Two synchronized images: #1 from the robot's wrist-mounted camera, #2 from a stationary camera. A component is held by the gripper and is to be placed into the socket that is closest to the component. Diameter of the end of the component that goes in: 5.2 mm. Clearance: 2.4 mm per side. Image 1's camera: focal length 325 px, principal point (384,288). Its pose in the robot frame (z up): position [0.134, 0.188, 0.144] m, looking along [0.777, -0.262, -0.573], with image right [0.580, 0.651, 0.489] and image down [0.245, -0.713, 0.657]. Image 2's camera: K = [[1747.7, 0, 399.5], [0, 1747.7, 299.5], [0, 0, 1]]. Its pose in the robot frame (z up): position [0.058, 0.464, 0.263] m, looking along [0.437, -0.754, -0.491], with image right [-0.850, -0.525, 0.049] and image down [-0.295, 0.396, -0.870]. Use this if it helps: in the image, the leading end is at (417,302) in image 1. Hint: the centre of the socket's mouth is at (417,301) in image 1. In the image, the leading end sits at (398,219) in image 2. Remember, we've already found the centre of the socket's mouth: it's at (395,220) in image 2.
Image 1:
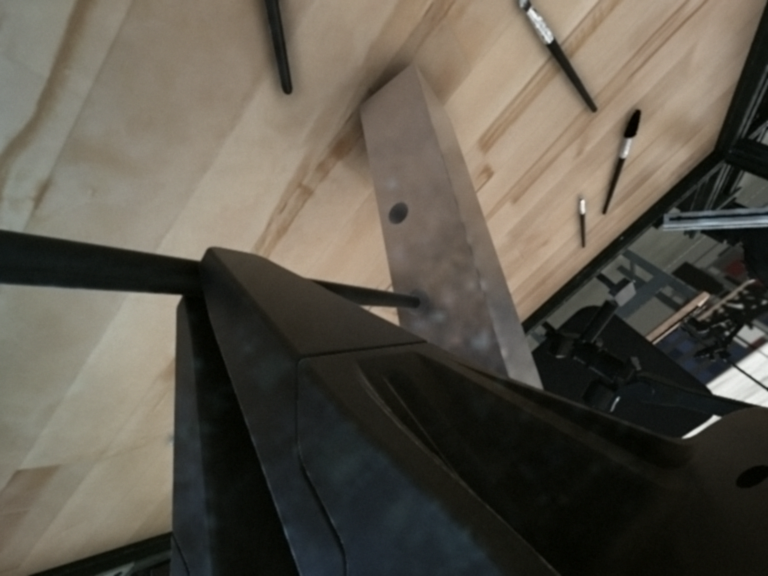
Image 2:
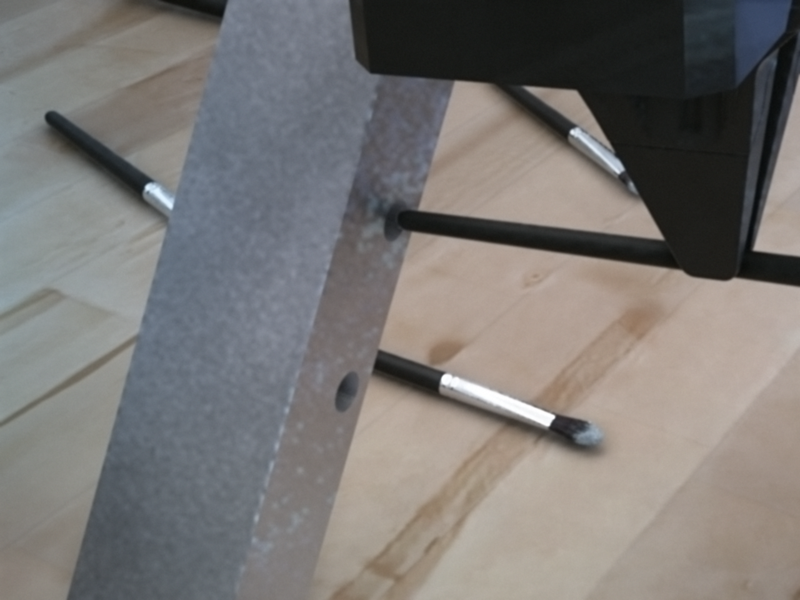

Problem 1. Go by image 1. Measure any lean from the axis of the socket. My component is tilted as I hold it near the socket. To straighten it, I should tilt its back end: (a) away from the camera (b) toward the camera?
a

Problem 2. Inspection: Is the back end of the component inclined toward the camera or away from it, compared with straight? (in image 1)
The back end is inclined 5° toward the camera.

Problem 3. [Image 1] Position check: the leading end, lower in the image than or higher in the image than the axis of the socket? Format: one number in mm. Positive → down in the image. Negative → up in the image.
0

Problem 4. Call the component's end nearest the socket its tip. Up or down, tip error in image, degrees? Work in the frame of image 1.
Up 8°

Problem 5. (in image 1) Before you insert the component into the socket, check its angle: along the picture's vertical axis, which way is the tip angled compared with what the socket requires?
Up

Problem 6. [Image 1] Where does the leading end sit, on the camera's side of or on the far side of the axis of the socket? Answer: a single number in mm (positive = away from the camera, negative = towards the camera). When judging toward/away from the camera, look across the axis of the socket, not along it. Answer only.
-1

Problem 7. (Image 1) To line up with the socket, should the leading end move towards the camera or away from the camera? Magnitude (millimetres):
Away, 1 mm
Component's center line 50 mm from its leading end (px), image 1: (319,292)
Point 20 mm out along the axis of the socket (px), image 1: (386,288)
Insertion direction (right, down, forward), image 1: [0.58, 0.24, 0.78]
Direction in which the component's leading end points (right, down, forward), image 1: [0.56, 0.09, 0.82]
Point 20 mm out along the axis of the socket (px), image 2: (472,245)
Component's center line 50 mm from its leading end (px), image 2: (607,246)
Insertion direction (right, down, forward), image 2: [-0.85, -0.30, 0.44]
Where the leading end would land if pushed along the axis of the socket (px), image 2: (395,218)
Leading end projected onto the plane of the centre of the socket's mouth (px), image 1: (418,302)
